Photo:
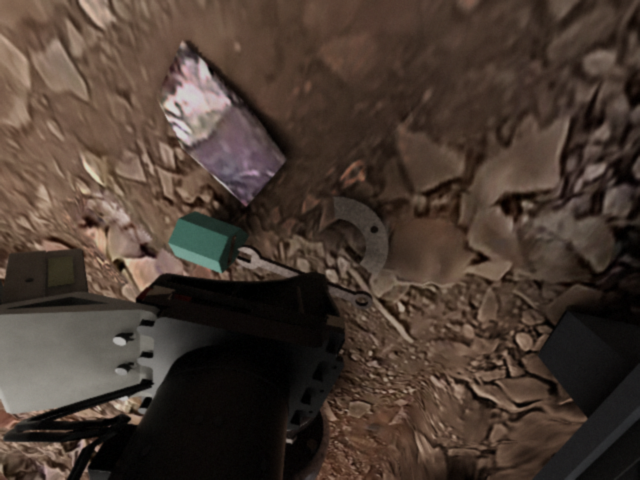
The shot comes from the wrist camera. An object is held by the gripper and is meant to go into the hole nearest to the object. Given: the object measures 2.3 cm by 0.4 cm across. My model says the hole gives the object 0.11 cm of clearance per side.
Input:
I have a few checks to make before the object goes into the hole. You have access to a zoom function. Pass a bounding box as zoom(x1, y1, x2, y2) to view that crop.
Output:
zoom(210, 190, 320, 300)
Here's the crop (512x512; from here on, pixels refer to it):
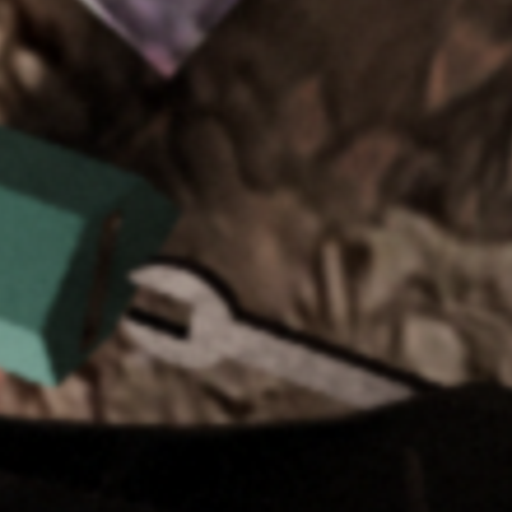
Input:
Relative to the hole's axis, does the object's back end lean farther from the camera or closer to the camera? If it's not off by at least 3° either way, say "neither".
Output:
neither
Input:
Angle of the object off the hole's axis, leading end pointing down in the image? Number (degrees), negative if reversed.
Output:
0
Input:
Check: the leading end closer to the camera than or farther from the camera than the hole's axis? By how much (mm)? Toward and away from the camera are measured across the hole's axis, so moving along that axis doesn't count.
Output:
Can't tell exactly from this view: probably between 5.0 mm closer and 6.0 mm farther. A closer look or another angle would help.
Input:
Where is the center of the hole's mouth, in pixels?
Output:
(100, 282)
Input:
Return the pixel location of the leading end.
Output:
(129, 292)
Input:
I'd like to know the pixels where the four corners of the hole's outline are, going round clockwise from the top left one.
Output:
(102, 231), (119, 218), (97, 330), (81, 345)
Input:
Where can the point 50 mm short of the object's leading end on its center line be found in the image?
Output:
(380, 387)
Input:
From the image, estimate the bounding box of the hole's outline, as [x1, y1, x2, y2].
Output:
[81, 218, 119, 345]
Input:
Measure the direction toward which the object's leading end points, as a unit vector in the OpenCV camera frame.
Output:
[-0.94, -0.35, 0.02]
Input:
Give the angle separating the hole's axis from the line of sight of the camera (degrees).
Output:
71°
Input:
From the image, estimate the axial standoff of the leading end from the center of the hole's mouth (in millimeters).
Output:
6.4 mm
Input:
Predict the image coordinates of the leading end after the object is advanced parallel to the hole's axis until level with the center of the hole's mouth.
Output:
(97, 280)
